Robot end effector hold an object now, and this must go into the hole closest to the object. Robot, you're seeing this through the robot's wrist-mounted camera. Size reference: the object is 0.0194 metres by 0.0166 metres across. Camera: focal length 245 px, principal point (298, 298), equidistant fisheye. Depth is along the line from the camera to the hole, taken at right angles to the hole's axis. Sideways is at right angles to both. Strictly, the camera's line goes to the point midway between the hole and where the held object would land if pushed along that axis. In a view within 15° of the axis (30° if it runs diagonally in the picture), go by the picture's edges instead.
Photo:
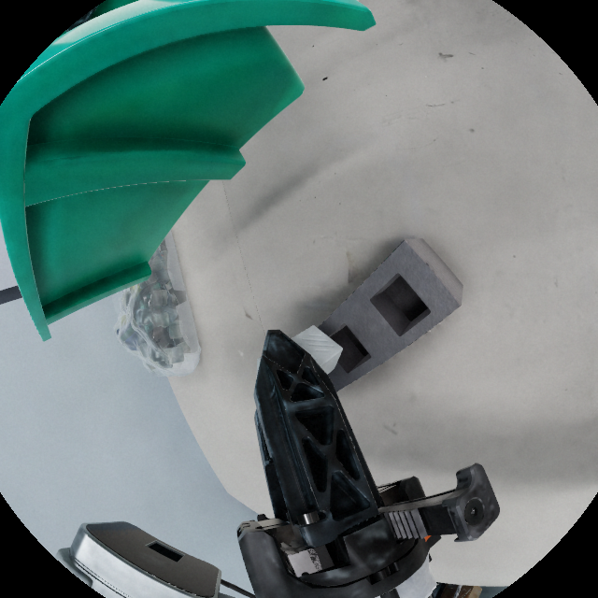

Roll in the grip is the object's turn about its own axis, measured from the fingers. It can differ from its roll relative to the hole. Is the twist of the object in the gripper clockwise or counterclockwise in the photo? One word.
counterclockwise
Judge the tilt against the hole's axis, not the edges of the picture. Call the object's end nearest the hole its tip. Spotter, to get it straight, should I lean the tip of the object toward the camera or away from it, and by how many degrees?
Away from the camera, 11°
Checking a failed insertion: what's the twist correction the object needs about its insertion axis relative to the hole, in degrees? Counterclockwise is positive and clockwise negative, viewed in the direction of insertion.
-20°
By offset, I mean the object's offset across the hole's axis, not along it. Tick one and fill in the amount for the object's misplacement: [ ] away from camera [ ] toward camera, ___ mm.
Away from camera, 6.8 mm
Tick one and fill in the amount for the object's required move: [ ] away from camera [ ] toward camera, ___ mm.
Toward camera, 6.8 mm
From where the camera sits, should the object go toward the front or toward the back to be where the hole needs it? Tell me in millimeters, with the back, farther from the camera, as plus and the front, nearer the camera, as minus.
-6.8 mm
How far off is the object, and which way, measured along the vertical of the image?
7.4 mm toward the top
